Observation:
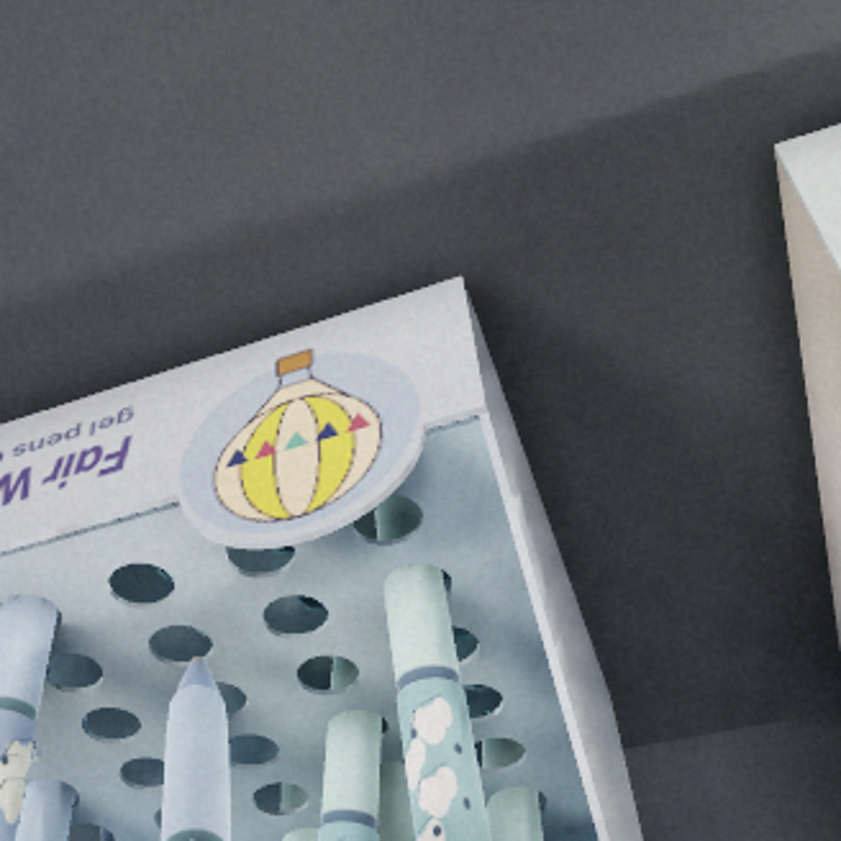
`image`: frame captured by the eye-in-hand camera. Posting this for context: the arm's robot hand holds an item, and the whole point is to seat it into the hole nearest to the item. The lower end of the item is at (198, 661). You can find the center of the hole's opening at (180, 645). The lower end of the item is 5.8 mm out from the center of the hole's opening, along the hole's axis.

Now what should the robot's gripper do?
Tilt the item's rear end 16 degrees farther from the camera, pivoting on its leading end. Shift the item 0.32 cm left and 0.26 cm farther from the camera. Then slide it straight in.
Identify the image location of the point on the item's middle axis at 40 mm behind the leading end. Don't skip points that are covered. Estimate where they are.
(195, 811)
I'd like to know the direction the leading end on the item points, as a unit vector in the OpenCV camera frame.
[0.05, -0.48, 0.88]
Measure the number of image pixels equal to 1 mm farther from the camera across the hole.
3.6
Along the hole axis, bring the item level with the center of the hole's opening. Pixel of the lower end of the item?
(198, 636)
